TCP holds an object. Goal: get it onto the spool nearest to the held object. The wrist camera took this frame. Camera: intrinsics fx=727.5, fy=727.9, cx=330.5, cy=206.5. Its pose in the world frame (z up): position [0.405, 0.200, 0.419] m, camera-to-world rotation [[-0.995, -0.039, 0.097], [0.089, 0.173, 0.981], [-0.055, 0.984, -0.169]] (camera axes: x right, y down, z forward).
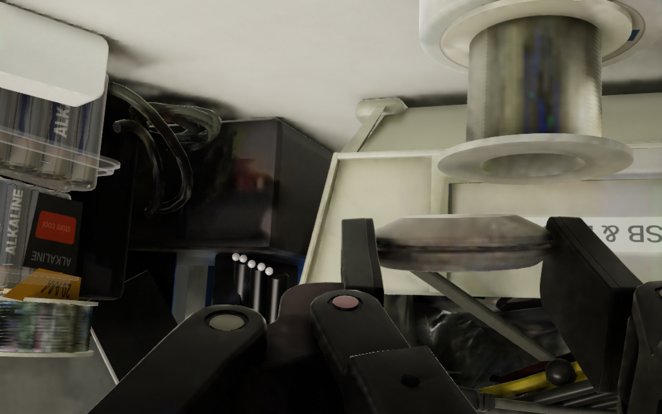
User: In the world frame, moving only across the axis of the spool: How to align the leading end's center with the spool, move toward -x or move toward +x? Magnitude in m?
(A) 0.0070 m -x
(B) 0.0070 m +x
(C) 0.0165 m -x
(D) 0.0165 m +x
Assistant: C

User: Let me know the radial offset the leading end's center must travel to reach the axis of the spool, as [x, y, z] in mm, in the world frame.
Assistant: [-16.5, -1.1, 0.0]

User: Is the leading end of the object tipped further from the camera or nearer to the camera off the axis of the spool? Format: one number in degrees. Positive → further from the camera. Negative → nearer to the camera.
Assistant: -11

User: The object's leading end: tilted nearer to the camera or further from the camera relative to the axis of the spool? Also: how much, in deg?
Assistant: 11 degrees nearer

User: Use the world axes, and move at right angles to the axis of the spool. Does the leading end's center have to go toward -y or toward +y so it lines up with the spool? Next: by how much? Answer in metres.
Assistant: 0.0011 m -y

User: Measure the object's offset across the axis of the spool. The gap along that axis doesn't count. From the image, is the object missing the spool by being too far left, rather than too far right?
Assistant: Yes

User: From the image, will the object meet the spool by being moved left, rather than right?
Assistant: No

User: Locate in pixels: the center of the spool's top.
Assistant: (531, 166)

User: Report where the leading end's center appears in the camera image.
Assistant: (456, 215)

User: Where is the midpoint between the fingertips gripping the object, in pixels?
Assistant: (458, 255)

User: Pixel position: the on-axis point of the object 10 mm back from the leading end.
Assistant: (457, 258)

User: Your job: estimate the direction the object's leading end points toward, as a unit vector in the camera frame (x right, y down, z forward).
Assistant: [-0.02, -1.00, -0.02]

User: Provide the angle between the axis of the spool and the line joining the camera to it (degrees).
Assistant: 77

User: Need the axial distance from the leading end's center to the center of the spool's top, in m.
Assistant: 0.0121

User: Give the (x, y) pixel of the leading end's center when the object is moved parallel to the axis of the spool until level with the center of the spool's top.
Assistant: (458, 164)
